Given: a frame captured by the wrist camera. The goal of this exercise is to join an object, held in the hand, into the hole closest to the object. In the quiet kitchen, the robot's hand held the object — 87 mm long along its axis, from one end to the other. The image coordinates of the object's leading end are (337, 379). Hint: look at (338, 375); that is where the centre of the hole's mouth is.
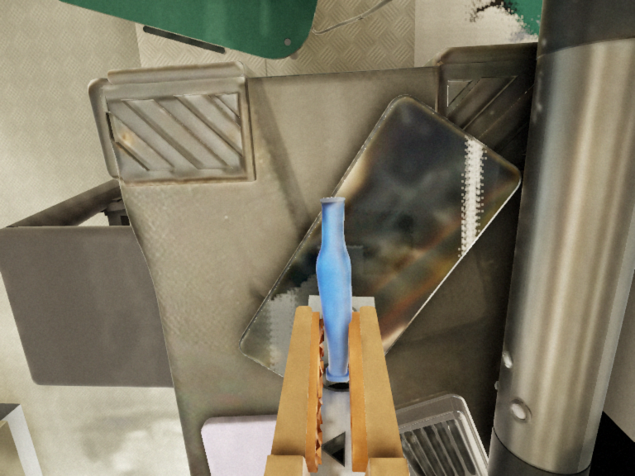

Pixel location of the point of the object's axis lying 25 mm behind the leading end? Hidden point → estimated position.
(336, 350)
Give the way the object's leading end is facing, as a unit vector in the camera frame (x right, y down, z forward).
[0.06, 0.67, 0.74]
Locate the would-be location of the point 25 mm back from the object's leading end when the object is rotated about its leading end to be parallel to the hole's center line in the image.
(336, 352)
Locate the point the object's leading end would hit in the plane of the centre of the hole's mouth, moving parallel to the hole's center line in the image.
(337, 380)
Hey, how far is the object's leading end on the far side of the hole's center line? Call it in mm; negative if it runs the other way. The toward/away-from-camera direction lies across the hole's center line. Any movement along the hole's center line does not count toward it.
-1.7
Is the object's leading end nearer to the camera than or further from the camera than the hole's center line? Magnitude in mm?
1.7 mm nearer
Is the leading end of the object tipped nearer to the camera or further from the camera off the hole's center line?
Nearer
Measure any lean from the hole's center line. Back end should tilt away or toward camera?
toward
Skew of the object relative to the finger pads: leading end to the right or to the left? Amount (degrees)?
0 deg
